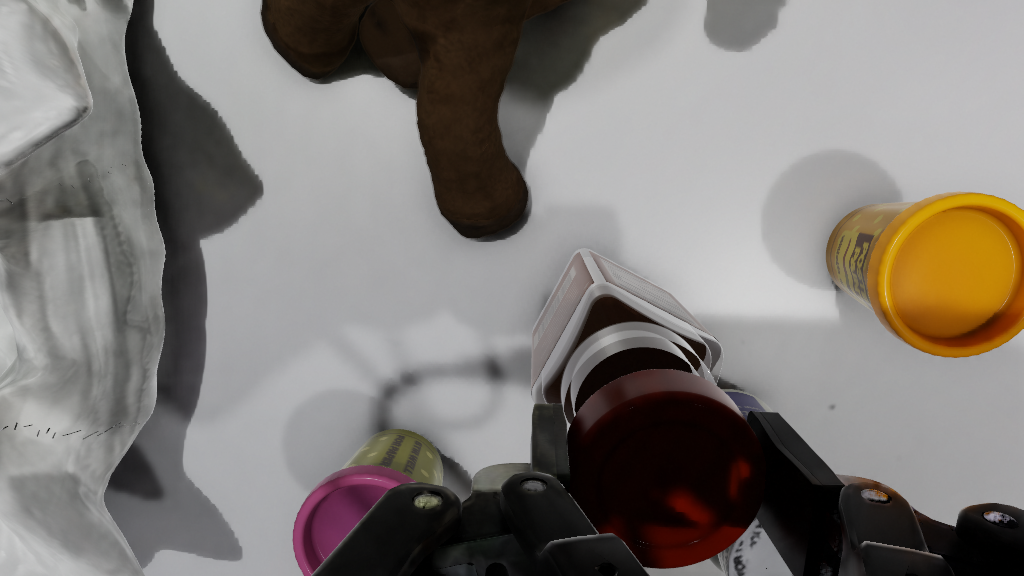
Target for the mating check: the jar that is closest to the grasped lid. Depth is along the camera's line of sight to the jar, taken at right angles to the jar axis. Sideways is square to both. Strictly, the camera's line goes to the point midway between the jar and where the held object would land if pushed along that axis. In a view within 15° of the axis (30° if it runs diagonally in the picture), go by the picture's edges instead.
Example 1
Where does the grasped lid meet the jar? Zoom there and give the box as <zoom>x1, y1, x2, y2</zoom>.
<zoom>500, 170, 880, 550</zoom>
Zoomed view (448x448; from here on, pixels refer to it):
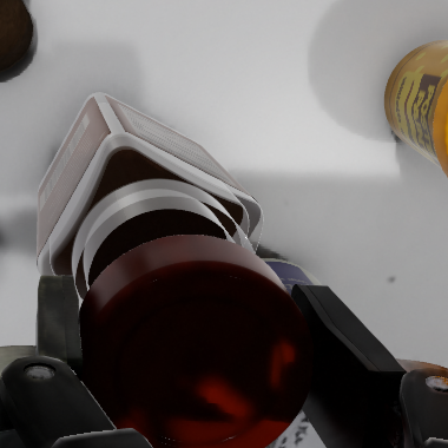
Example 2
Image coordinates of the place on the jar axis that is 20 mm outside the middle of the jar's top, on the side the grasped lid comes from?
[184, 326]
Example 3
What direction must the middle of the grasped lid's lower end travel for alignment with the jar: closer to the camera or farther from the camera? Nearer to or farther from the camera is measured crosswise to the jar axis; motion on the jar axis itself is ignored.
Closer
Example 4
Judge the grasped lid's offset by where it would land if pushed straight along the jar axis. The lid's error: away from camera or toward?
Away from the camera.
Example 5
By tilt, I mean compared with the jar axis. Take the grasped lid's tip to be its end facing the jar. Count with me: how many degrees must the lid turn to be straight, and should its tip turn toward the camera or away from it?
5 degrees, away from the camera.
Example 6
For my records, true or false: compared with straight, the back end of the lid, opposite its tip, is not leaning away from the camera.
False
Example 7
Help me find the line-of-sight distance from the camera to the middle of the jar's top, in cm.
17.2 cm
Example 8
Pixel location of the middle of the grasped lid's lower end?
[183, 335]
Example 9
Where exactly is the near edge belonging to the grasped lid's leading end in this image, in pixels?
[144, 241]
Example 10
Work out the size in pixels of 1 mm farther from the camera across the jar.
4.6
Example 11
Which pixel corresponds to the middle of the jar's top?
[167, 286]
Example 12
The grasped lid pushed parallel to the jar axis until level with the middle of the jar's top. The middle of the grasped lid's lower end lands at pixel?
[179, 326]
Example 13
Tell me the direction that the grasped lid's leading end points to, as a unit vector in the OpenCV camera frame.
[0.01, -0.26, 0.96]
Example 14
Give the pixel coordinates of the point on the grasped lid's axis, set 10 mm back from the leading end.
[193, 361]
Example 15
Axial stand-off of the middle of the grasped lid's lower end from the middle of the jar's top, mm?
5 mm
